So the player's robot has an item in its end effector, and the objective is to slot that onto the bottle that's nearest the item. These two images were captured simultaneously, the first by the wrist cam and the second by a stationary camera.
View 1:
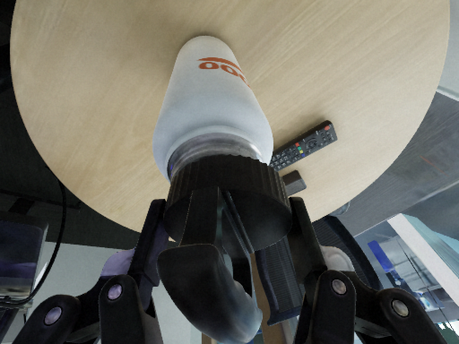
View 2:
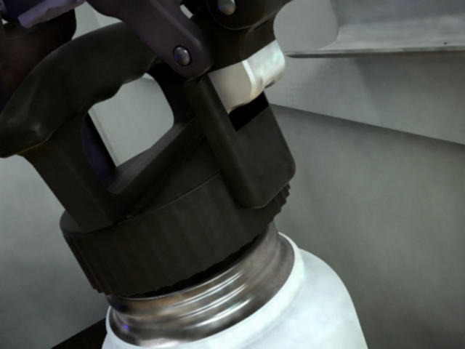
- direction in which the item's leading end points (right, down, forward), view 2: [0.42, 0.86, 0.31]
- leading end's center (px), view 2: [189, 228]
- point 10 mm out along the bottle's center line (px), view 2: [173, 217]
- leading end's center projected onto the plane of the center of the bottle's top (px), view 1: [226, 189]
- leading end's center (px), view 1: [227, 197]
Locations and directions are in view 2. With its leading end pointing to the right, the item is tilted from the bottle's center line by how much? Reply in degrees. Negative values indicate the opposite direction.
5
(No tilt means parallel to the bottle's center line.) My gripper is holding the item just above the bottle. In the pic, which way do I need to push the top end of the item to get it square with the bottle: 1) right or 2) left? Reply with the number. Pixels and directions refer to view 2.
1
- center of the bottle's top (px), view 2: [184, 243]
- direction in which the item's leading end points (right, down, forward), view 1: [-0.02, -0.71, 0.70]
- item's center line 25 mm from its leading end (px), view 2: [153, 159]
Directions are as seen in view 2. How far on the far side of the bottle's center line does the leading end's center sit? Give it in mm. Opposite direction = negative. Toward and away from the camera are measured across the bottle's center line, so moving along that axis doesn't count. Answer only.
-4.1
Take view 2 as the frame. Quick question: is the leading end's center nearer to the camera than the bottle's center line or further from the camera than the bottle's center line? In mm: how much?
4.1 mm nearer
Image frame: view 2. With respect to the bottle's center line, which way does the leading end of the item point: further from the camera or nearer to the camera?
nearer
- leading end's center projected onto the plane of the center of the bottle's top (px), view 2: [196, 244]
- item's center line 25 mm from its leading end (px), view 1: [228, 236]
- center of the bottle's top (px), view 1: [218, 190]
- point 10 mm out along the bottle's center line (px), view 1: [219, 203]
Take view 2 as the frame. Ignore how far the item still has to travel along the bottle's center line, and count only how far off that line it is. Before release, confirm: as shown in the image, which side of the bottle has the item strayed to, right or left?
Right
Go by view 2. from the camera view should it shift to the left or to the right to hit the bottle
to the left
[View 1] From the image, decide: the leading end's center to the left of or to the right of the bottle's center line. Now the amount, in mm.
5.3 mm right
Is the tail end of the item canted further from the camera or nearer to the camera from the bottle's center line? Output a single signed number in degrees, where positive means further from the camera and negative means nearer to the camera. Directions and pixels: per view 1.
1
